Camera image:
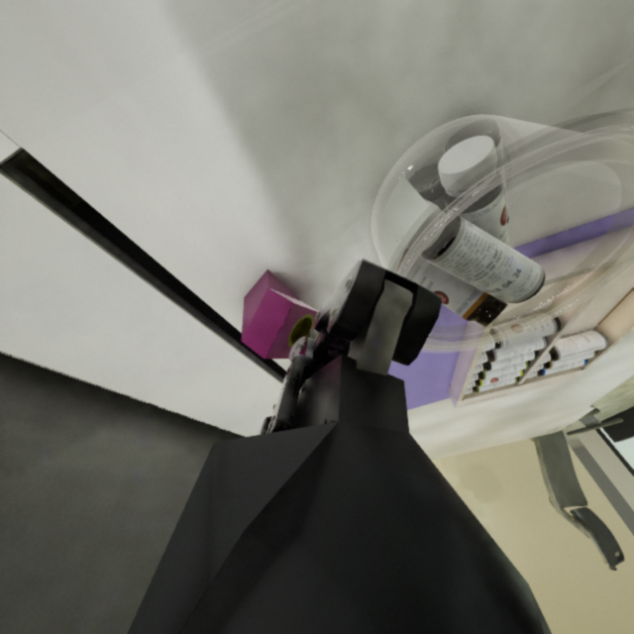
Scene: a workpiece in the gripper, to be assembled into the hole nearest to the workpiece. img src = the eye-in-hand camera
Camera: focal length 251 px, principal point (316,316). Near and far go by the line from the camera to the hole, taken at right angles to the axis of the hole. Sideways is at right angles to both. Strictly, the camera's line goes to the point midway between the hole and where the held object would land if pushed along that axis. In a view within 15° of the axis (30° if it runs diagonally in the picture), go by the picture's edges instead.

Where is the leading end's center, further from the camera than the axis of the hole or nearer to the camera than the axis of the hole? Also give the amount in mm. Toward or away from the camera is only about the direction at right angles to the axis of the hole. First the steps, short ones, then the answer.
Leading end at (298,349), hole at (301,331)
Gap along the axis ≈ 7.0 mm
Pushed straight in, it lands at (291,344)
Its miss has a component of 1.3 px nearer to the camera
Scale that way ≈ 0.64 px/mm
Offset = 1.3 / 0.64 = 2.0 mm
=> 2.0 mm nearer
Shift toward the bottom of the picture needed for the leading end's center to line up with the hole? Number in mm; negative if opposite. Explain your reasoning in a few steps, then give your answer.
Leading end at (298,349), hole at (301,331)
Gap along the axis ≈ 7.0 mm
Pushed straight in, it lands at (291,344)
Its miss has a component of 16.2 px toward the bottom of the picture
Scale that way ≈ 1.39 px/mm
Offset = 16.2 / 1.39 = 11.7 mm
=> -11.7
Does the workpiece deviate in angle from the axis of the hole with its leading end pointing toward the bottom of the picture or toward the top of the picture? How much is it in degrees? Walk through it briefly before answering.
Leading end at (298,349)
10 mm back along its center line: (309,356)
If it were straight, that would be at (309,356)
The difference has a component of 0.2 px toward the top of the picture
At about 1.47 px/mm, that's 0.2 / 1.47 = 0.1 mm
Its tail end leans asin(0.1 / 10) = 1° that way, so its leading end points toward the bottom of the picture
=> 1 degree down
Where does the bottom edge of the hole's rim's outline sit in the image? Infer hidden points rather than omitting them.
(293,344)
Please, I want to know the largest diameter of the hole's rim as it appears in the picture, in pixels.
31
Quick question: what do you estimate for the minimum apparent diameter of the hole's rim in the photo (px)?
14
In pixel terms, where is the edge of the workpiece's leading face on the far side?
(304,352)
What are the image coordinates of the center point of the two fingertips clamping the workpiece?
(313,355)
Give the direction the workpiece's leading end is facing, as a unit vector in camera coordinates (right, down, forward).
[-0.77, -0.44, 0.46]
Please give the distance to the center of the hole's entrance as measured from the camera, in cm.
18.5 cm
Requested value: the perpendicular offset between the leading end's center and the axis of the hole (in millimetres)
11.8
